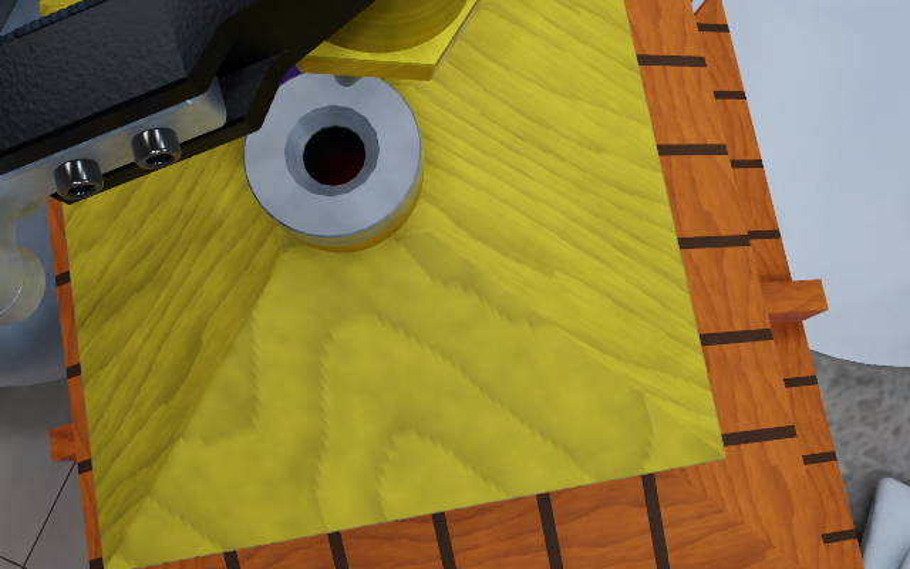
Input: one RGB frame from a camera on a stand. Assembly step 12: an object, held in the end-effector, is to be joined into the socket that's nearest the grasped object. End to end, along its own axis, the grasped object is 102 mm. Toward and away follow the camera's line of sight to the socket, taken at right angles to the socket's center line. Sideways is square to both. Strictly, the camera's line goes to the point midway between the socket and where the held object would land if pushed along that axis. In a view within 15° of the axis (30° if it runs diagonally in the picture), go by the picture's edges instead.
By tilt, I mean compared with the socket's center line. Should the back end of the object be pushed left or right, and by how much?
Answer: Left, 13°

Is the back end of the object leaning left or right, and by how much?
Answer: Right, 13°

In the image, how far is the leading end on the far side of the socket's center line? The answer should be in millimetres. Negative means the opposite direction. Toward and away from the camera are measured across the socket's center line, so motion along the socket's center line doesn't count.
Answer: 4.7

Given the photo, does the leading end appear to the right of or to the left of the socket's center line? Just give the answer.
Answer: right

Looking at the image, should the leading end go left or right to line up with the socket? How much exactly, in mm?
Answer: left, 6.8 mm

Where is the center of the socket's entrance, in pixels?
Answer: [331, 150]

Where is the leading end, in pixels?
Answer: [346, 76]

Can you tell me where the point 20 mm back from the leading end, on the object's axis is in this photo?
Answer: [358, 18]

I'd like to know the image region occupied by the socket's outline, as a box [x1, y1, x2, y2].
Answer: [288, 108, 375, 192]

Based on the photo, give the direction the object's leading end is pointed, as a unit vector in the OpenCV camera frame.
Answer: [-0.16, 0.27, 0.95]

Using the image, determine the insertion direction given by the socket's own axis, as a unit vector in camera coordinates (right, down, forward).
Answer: [0.07, 0.23, 0.97]

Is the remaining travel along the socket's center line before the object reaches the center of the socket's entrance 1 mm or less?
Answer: no

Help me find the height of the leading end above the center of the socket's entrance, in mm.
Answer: 15.5 mm

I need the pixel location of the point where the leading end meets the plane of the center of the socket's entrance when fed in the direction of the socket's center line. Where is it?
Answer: [359, 110]

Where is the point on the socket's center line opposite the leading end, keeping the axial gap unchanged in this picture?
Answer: [316, 118]

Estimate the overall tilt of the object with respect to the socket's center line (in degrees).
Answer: 13 deg
